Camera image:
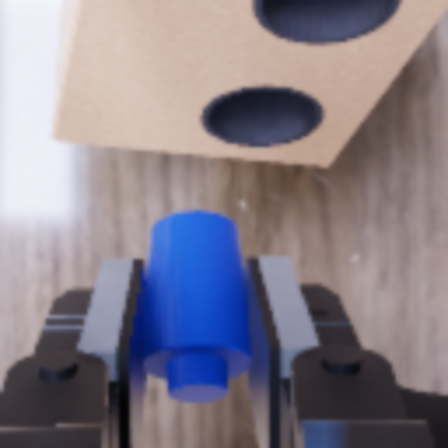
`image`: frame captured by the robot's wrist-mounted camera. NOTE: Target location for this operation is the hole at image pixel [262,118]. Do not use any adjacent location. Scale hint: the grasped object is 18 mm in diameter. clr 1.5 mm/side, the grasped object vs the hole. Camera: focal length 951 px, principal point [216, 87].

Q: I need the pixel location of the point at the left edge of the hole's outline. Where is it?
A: [207, 119]

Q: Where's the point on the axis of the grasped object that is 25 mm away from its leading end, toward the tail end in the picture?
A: [197, 373]

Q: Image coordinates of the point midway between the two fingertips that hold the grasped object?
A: [196, 331]

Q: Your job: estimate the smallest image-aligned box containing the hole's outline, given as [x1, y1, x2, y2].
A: [207, 89, 316, 143]

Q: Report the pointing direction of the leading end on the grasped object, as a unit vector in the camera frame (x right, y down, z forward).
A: [-0.03, -0.82, 0.58]

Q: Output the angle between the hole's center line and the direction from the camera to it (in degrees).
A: 60°

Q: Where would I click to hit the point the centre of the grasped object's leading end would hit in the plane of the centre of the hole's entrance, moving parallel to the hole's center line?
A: [193, 101]

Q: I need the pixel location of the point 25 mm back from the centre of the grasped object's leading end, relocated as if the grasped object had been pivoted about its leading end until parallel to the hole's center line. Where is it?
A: [196, 376]

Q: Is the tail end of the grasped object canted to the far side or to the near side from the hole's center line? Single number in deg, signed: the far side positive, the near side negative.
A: -4

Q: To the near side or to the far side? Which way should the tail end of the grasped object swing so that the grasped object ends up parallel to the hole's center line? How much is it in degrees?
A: far side, 4°

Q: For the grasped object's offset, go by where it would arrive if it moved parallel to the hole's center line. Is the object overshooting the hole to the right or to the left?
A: left

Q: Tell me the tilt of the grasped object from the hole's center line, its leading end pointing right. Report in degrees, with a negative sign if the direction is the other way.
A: -1

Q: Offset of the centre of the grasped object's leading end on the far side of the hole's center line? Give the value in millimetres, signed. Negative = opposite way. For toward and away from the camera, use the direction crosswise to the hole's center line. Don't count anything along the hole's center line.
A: -6.9

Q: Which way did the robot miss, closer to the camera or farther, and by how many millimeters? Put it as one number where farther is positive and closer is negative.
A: -6.9 mm
